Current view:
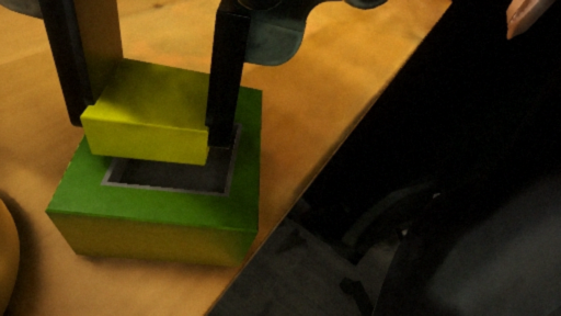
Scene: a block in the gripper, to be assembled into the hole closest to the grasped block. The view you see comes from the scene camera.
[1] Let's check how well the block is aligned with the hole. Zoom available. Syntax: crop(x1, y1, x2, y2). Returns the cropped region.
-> crop(20, 20, 290, 290)
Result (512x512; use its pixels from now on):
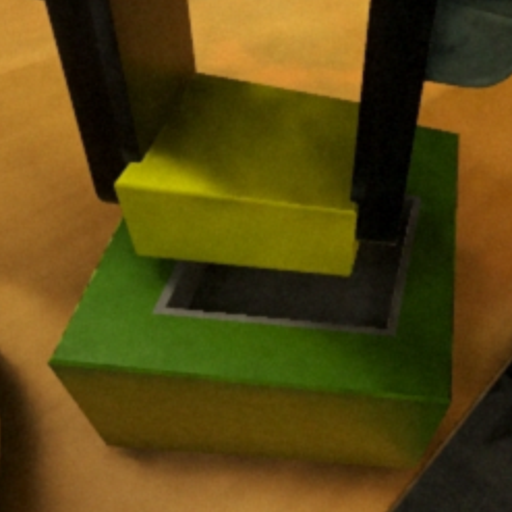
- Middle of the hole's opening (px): (306,246)
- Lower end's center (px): (274,210)
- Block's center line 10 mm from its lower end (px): (271,162)
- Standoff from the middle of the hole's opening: 0.004 m
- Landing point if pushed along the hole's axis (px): (274,227)
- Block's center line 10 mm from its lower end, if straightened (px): (272,166)

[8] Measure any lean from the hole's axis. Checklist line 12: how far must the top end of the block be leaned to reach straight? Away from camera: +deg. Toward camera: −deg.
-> -5°

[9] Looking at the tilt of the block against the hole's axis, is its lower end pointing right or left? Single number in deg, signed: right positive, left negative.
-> 1

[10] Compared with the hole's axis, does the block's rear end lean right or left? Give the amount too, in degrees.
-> Left, 1°

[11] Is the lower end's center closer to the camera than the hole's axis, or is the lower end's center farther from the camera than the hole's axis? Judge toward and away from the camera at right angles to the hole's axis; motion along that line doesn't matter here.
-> Farther

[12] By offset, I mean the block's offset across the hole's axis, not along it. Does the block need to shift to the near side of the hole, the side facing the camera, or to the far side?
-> near
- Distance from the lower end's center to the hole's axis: 0.006 m
